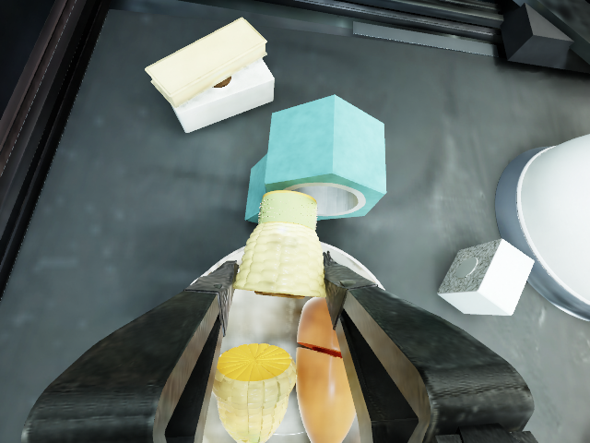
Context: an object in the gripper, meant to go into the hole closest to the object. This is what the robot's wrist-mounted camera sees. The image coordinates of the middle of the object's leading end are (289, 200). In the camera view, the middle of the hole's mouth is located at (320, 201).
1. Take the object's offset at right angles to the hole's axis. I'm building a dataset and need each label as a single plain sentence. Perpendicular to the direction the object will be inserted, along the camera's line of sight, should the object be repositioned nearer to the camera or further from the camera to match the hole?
It should be repositioned further from the camera.
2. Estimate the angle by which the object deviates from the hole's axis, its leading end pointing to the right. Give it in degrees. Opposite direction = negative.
2
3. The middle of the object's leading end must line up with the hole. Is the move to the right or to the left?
right
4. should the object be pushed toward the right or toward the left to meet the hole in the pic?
toward the right
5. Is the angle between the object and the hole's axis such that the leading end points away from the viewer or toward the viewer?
toward
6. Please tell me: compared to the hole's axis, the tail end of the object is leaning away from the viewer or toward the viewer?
away
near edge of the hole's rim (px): (323, 186)
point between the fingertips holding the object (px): (277, 266)
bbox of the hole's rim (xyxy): [284, 186, 358, 214]
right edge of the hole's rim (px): (358, 203)
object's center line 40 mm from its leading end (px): (280, 291)
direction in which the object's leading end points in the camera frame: [0.10, -0.96, 0.25]
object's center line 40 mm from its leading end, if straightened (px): (282, 291)
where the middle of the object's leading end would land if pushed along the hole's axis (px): (290, 195)
